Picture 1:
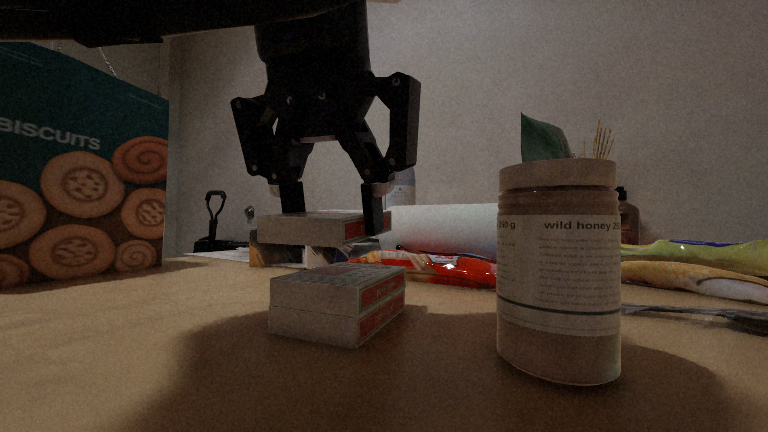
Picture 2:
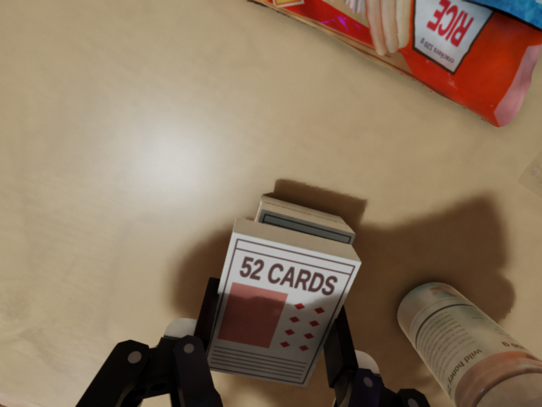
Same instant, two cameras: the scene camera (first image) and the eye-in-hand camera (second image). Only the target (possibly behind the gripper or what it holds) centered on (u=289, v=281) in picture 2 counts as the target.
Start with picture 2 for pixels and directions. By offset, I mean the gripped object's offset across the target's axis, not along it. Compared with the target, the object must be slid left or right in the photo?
Right
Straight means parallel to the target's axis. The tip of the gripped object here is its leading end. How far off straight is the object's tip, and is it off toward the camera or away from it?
5.3°, toward the camera
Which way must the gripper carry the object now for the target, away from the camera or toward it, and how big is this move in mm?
Away from the camera, 6.9 mm.
